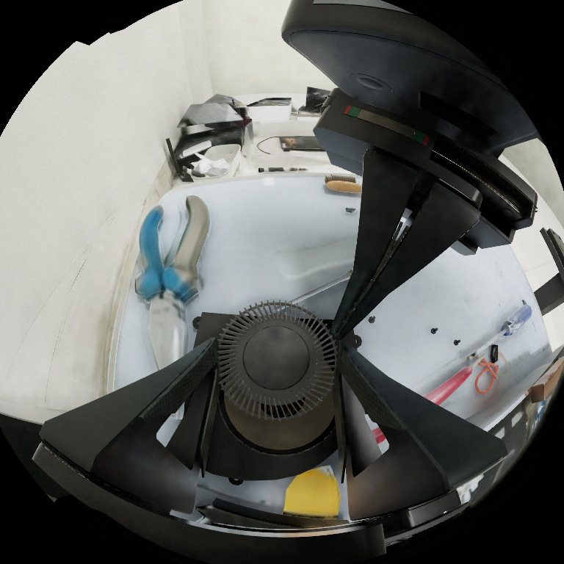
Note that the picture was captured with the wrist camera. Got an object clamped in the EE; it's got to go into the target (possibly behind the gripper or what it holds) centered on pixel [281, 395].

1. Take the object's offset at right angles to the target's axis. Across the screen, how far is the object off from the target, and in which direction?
2.4 mm to the left
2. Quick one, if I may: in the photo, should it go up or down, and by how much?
Down, 17.5 mm
